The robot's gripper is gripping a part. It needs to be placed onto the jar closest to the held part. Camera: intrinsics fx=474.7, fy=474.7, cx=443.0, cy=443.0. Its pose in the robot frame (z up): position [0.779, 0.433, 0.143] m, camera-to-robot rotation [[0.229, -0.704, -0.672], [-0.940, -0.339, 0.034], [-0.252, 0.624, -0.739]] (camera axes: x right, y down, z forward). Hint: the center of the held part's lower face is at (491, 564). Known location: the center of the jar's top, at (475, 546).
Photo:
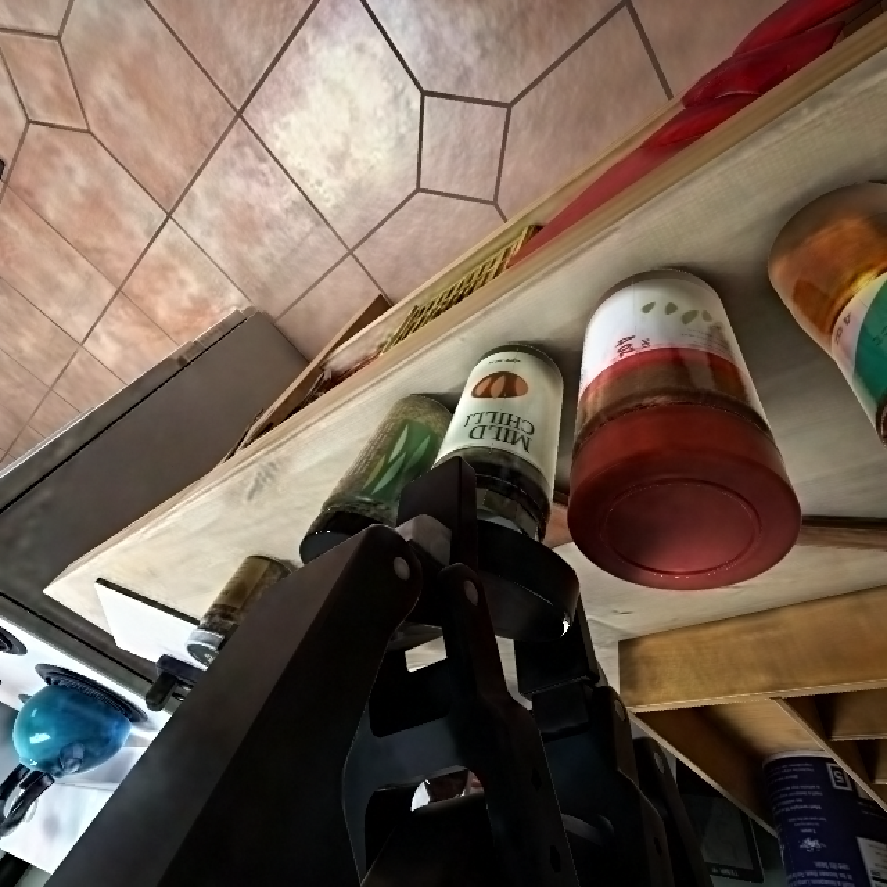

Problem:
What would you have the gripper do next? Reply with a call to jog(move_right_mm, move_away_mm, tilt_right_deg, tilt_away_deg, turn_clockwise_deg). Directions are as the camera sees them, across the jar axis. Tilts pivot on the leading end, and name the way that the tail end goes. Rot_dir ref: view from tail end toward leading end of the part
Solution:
jog(-6.2, 22.7, 5, -12, 0)
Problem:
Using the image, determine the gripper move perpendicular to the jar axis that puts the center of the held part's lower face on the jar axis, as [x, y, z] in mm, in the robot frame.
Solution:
[-23.4, 2.8, 0.0]
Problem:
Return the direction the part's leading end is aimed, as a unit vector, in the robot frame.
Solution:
[0.22, -0.05, -0.98]
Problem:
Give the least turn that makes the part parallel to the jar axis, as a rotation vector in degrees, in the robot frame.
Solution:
[3, 12, 0]
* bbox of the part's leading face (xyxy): [411, 514, 580, 606]
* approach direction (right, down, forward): [0.25, -0.62, 0.74]
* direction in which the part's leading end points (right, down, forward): [0.34, -0.74, 0.57]
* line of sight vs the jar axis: 53°
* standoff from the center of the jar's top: 22 mm
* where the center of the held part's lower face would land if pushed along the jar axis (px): (503, 508)
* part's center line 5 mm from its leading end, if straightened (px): (488, 579)
